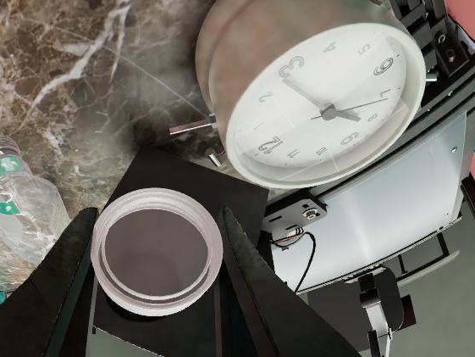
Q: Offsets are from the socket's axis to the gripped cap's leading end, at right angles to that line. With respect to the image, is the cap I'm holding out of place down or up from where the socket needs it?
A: down
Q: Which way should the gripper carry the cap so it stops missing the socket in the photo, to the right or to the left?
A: It should carry it to the left.
